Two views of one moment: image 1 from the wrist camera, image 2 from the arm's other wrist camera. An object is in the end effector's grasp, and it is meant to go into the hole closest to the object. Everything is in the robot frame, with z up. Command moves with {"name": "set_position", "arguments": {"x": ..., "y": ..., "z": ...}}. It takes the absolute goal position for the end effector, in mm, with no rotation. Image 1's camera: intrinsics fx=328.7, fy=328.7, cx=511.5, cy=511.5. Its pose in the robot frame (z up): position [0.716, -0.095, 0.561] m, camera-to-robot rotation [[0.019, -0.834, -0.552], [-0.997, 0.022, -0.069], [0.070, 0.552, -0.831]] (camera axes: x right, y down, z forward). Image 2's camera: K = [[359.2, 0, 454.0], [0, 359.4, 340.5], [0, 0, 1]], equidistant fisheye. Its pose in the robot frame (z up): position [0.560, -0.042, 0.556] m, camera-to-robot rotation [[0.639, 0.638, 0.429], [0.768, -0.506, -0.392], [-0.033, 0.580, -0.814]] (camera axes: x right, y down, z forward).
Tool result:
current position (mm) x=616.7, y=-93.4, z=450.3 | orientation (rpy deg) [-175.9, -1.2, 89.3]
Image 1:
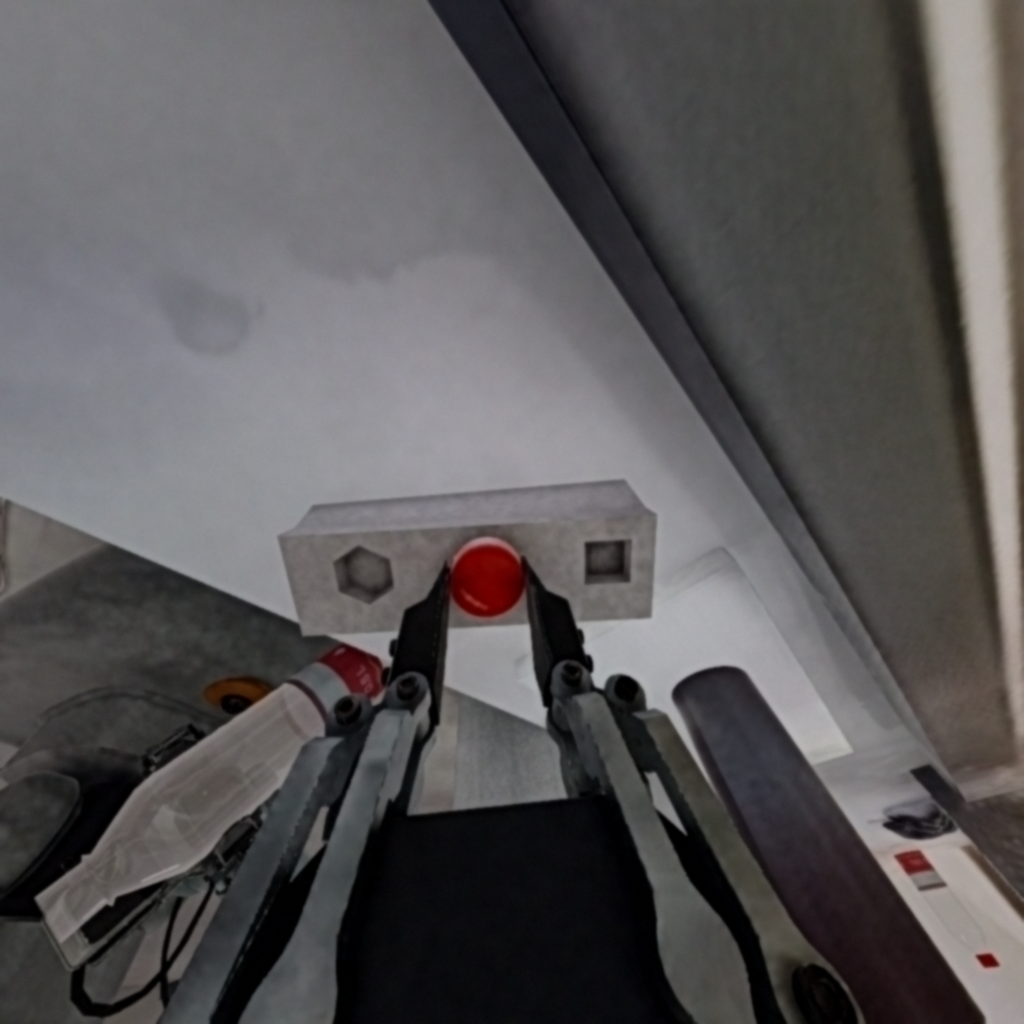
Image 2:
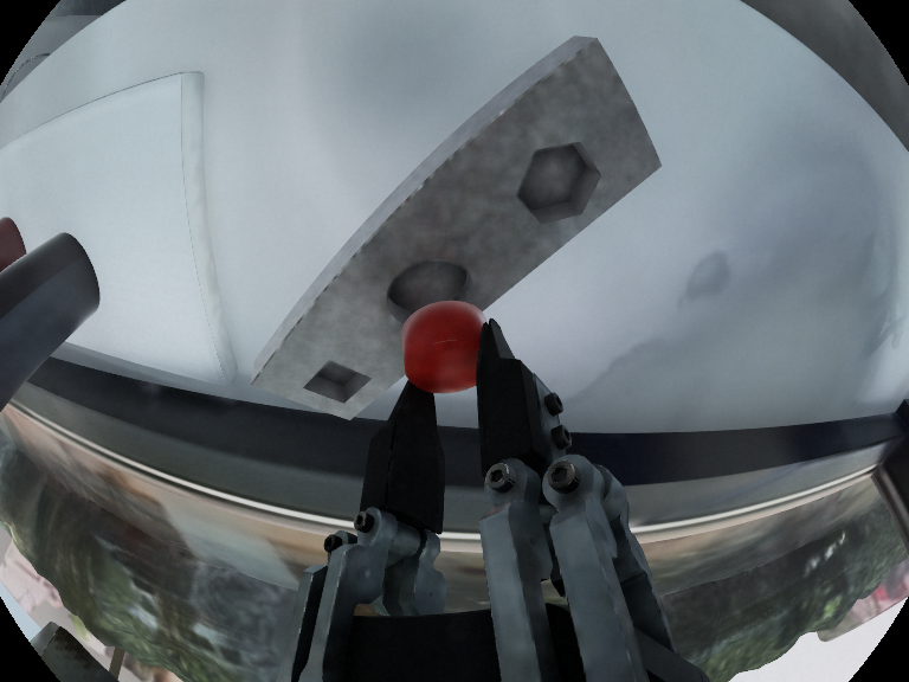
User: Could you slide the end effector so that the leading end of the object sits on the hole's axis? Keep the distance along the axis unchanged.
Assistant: {"name": "set_position", "arguments": {"x": 610.9, "y": -91.4, "z": 452.1}}
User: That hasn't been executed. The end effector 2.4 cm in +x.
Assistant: {"name": "set_position", "arguments": {"x": 640.7, "y": -93.4, "z": 450.3}}
